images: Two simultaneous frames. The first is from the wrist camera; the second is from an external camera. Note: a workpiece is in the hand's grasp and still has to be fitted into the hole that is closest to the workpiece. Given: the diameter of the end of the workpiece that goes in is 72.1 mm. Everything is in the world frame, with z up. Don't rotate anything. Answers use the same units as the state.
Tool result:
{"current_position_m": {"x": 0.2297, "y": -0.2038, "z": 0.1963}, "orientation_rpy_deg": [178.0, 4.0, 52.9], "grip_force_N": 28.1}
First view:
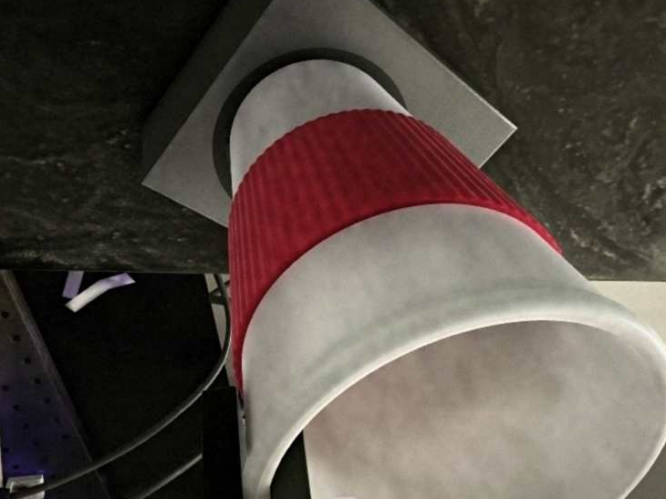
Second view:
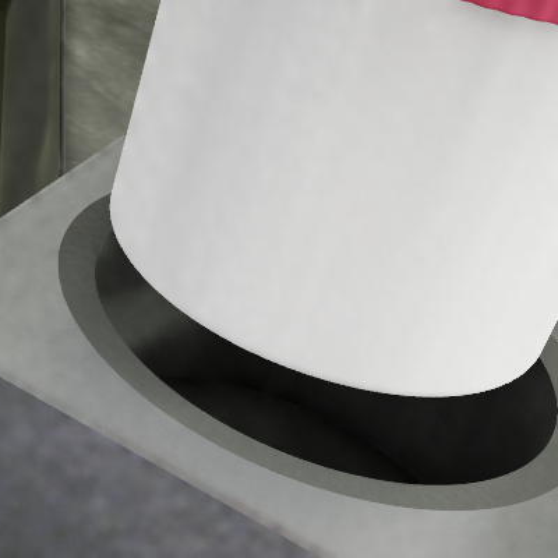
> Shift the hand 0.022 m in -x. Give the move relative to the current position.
{"x": -0.0220, "y": 0.0000, "z": 0.0000}

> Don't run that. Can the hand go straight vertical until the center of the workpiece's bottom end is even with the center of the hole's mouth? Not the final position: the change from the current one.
{"x": 0.0000, "y": 0.0000, "z": -0.0068}
